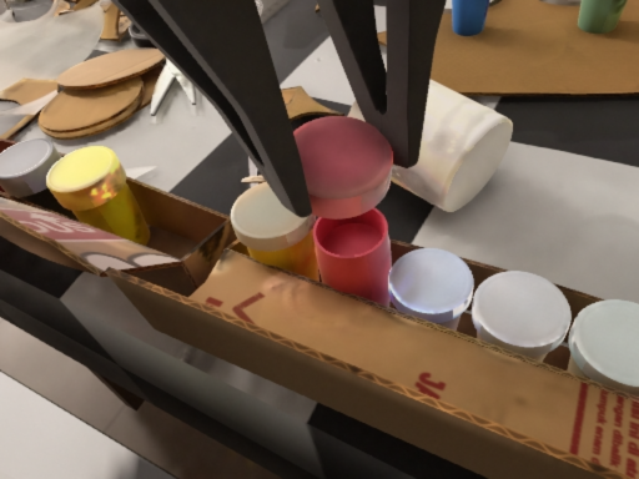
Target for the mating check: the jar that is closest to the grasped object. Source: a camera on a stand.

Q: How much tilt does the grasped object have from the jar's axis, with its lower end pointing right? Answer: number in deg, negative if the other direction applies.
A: -6

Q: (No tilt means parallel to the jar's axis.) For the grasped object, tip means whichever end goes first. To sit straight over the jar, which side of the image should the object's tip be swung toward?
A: Right

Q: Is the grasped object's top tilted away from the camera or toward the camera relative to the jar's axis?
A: toward

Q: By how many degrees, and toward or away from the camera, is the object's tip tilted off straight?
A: 10 degrees, away from the camera.

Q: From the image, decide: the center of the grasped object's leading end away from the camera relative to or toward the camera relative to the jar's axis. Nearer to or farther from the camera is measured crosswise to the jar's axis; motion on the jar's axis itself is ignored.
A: toward

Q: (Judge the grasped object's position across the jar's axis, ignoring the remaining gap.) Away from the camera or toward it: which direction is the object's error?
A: Toward the camera.
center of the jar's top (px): (349, 229)
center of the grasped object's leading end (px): (336, 176)
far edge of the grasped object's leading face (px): (331, 137)
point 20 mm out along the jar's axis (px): (343, 184)
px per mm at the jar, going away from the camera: 2.2
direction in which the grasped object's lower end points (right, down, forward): [0.03, 0.54, 0.84]
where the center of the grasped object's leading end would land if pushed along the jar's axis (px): (346, 241)
